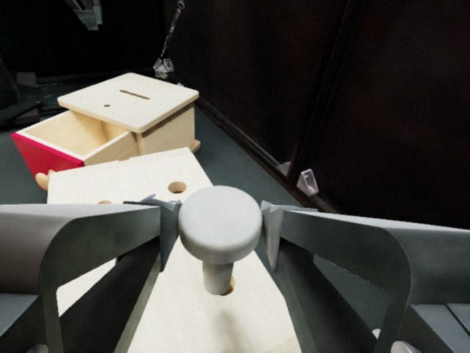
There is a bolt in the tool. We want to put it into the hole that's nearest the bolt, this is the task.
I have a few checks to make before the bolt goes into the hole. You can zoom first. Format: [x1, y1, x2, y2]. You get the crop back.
[110, 193, 270, 353]
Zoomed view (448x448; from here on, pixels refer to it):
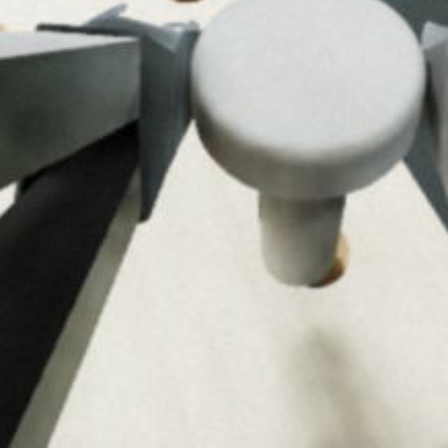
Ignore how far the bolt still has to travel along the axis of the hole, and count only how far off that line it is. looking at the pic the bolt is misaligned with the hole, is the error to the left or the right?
to the left
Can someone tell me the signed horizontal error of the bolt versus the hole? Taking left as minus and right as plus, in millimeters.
-3 mm
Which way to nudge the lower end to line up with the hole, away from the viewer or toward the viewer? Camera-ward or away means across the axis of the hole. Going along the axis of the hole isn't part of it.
Away
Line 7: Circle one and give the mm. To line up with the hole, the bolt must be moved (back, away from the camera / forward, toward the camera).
Back, away from the camera, 10 mm
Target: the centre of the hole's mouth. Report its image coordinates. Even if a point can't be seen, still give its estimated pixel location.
(315, 252)
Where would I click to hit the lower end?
(299, 250)
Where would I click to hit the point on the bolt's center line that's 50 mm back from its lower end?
(309, 77)
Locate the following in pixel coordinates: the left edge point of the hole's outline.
(280, 249)
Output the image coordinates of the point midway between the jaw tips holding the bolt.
(310, 45)
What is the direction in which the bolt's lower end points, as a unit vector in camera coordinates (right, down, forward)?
[-0.08, 0.77, 0.63]
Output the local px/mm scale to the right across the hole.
4.5
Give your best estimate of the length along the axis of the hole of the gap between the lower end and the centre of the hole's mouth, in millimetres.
21 mm
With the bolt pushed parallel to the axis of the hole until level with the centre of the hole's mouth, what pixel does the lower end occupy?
(294, 299)
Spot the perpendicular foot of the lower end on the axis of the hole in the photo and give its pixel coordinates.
(321, 202)
